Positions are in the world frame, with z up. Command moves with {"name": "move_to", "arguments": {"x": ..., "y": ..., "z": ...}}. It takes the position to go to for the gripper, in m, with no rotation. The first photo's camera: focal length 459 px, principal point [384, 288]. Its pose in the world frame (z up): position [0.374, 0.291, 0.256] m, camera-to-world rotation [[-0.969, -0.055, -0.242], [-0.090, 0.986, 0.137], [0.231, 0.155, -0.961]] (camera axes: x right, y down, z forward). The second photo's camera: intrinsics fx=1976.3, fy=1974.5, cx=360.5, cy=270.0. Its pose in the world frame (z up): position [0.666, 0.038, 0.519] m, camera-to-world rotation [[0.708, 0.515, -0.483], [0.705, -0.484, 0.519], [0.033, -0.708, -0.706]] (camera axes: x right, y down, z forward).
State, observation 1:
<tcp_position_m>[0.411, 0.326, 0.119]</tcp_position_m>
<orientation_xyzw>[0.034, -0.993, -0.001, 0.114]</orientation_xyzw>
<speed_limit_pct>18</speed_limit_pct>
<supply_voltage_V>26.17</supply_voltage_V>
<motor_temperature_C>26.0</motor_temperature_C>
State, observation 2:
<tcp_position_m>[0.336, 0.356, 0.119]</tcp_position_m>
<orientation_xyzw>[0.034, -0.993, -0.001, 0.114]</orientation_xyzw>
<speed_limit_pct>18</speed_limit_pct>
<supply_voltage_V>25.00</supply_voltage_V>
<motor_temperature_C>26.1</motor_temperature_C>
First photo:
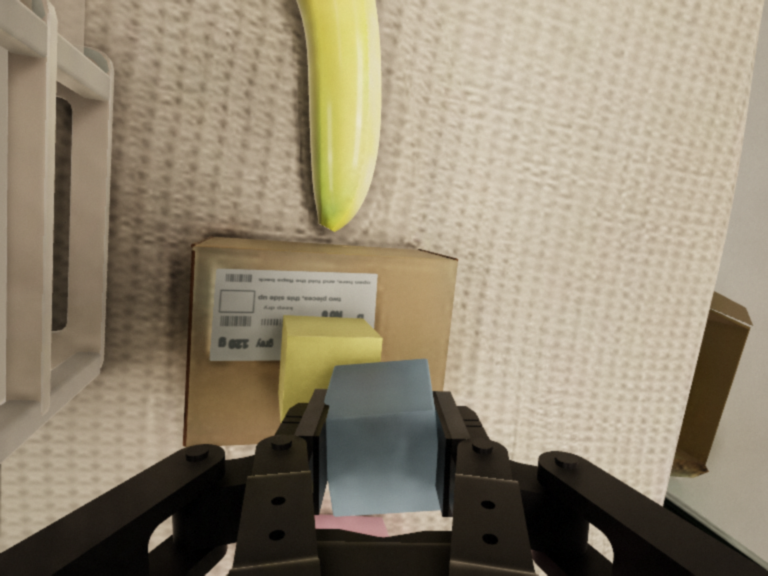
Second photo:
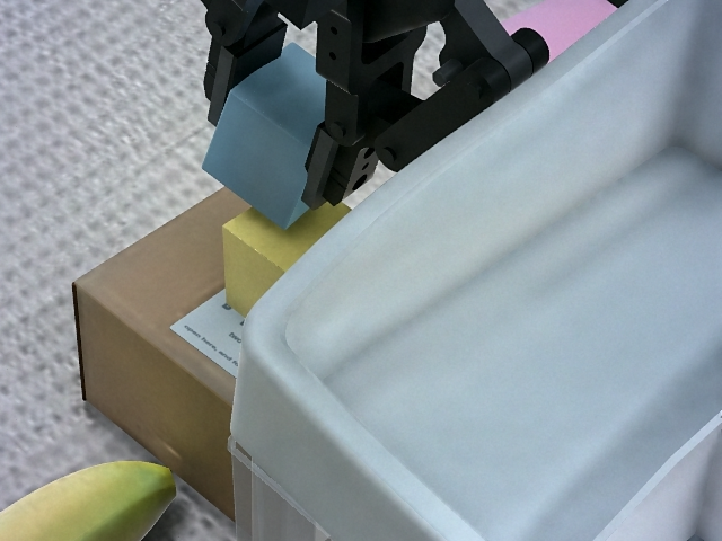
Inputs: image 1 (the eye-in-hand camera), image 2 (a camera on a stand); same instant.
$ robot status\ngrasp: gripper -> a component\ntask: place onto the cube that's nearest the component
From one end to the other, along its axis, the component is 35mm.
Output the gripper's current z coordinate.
0.119
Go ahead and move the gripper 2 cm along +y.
{"name": "move_to", "arguments": {"x": 0.336, "y": 0.376, "z": 0.119}}
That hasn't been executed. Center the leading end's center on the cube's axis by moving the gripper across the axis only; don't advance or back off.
{"name": "move_to", "arguments": {"x": 0.355, "y": 0.350, "z": 0.119}}
